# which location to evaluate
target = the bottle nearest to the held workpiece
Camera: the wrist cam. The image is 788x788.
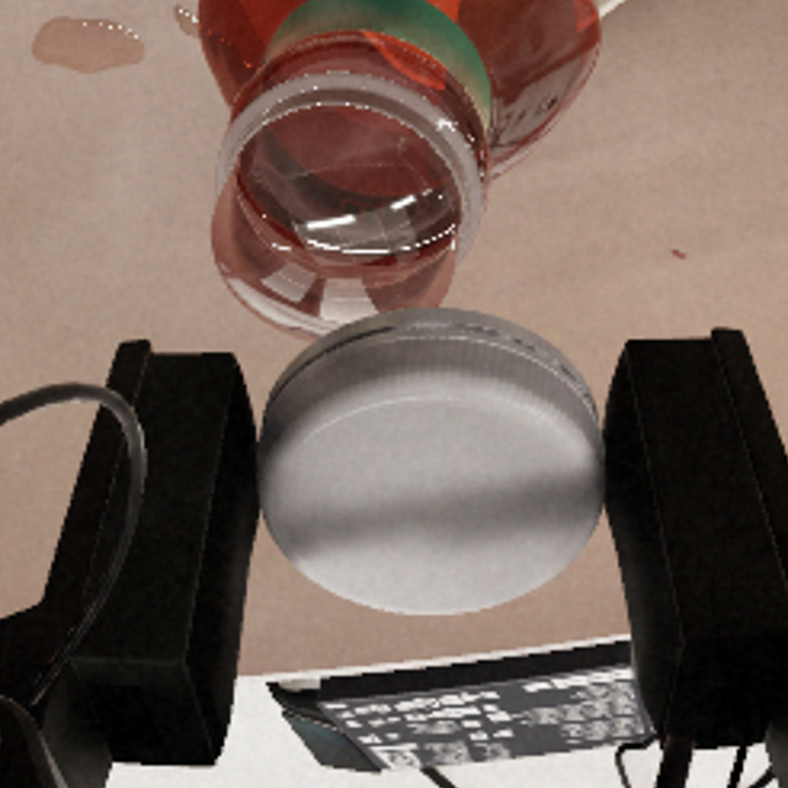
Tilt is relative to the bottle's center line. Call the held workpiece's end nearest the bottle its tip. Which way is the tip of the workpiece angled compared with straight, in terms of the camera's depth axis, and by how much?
Away from the camera, 2°
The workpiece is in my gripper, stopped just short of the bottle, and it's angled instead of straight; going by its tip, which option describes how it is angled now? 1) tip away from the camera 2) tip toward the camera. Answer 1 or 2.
1
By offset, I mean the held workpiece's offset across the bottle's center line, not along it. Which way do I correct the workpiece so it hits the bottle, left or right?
left
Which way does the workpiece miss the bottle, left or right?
right
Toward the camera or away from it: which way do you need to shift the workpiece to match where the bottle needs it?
Toward
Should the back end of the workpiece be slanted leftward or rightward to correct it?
It should be slanted leftward.
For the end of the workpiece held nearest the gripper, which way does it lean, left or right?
right
